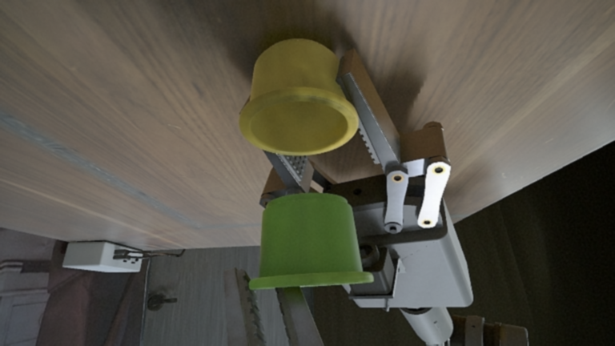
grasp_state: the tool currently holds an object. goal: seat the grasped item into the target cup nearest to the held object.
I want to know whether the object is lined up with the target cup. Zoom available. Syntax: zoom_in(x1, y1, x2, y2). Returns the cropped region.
zoom_in(170, 70, 430, 330)
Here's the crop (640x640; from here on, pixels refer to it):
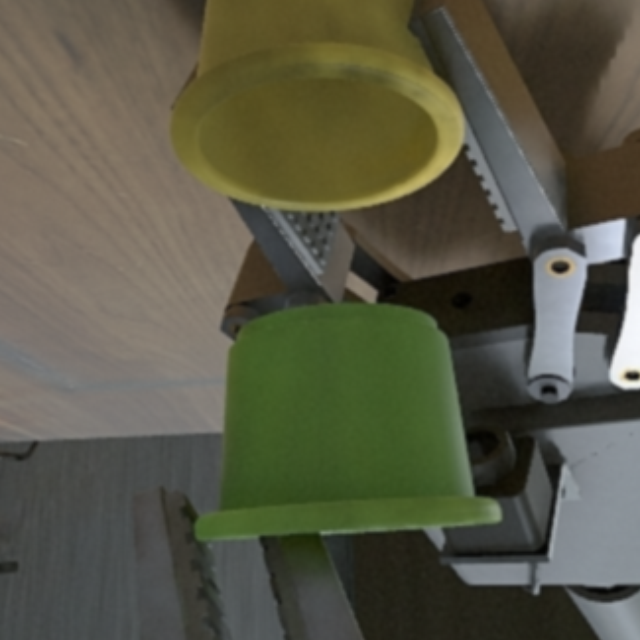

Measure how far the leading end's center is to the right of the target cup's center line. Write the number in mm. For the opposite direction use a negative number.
+2.3

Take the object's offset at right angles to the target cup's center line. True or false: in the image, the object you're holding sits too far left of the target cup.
False

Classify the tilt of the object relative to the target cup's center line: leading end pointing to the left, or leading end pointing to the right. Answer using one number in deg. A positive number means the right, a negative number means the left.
-1

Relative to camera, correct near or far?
Near

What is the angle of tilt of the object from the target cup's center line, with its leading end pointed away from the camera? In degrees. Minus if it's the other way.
-1

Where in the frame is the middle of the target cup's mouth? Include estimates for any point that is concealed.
[317, 149]

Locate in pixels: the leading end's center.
[337, 331]

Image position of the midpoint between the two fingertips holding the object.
[226, 513]

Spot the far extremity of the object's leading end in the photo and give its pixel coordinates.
[337, 354]

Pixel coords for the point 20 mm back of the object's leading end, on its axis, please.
[343, 444]

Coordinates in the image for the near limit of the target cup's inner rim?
[313, 78]

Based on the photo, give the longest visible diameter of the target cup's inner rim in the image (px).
240

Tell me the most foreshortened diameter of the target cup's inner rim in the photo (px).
122

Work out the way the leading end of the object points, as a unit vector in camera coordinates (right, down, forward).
[-0.06, -0.93, 0.36]

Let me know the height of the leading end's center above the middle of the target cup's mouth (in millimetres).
33.2

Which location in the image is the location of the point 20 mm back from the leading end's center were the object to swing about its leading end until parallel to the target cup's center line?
[342, 443]

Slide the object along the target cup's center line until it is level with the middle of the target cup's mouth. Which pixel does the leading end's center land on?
[330, 171]
